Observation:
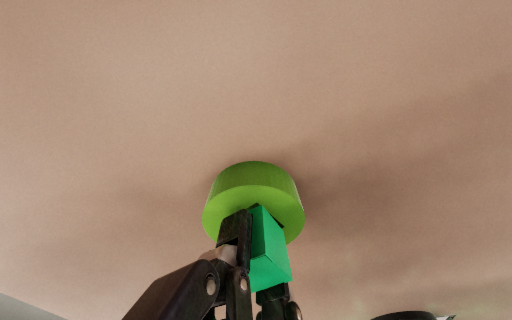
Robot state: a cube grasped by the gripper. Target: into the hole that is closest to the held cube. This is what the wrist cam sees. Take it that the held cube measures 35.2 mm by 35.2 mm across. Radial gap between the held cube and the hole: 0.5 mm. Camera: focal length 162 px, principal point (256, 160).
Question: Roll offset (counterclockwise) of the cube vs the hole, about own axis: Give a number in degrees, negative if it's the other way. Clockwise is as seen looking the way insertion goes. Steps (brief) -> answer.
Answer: Across its leading end, its midline runs from (235, 234) to (273, 218)
Matched to the hole, that would run from (237, 235) to (271, 216)
So it's rolled about 8° clockwise
Final answer: -8

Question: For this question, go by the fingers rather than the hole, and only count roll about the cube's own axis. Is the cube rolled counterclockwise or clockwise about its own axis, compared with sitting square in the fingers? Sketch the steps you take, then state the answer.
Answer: Across its leading end, its midline runs from (235, 234) to (273, 218)
Square in the fingers, that would run from (236, 235) to (271, 216)
So it's rolled about 7° clockwise
Final answer: Clockwise

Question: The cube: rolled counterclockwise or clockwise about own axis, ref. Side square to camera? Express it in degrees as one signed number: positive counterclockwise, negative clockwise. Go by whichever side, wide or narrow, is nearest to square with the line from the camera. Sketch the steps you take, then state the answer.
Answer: Across its leading end, its midline runs from (235, 234) to (273, 218)
Square to the camera, that would run from (231, 227) to (275, 226)
So it's rolled about 31° counterclockwise
Final answer: +31

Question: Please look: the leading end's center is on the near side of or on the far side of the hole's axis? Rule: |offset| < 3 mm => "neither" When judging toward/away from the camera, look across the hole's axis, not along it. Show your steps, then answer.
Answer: Leading end at (253, 226), hole at (253, 225)
Gap along the axis ≈ 2.6 mm
Pushed straight in, it lands at (253, 223)
Its miss has a component of 1.4 px to the near side
Scale that way ≈ 0.81 px/mm
Offset = 1.4 / 0.81 = 1.7 mm
Final answer: neither

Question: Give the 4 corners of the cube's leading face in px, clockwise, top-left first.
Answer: (221, 222), (261, 204), (283, 230), (246, 245)

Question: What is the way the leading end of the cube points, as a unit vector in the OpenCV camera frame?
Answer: [-0.03, -0.51, 0.86]

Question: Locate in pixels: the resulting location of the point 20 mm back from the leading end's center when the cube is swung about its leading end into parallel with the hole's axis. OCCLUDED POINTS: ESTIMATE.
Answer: (253, 252)
